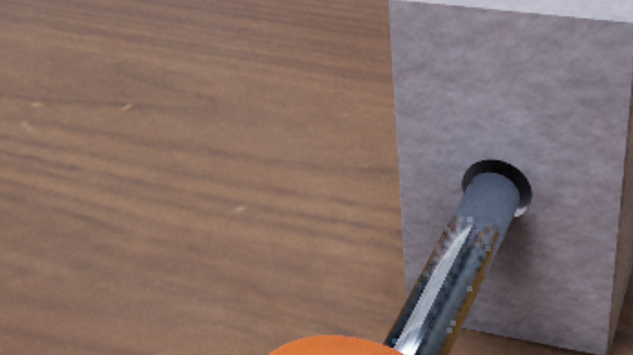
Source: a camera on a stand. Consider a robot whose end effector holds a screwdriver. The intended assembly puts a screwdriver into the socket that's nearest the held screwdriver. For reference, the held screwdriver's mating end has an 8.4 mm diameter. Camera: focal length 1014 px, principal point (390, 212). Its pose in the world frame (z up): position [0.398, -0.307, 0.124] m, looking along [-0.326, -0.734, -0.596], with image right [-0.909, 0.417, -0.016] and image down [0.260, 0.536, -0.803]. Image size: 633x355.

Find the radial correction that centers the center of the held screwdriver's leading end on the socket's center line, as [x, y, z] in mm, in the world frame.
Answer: [0.0, 0.0, -0.4]
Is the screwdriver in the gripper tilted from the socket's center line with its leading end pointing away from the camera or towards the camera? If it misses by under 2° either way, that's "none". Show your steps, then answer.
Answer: If it were straight, the screwdriver would be seen about 37° from end-on
It's seen about 40° from end-on
Its back end leans 40 - 37 = 3° away from the camera, so its leading end points towards the camera
=> towards
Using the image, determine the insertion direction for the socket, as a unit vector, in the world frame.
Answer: [-0.70, -0.71, 0.00]
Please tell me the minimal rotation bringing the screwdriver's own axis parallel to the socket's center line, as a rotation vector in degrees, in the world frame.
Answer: [2, -2, 1]
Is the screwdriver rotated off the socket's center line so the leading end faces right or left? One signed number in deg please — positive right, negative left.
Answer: 1
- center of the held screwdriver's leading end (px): (494, 193)
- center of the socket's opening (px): (496, 190)
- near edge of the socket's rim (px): (509, 163)
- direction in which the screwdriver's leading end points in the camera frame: [0.36, -0.59, 0.72]
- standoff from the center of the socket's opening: 1.6 mm
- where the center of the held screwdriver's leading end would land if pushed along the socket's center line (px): (497, 187)
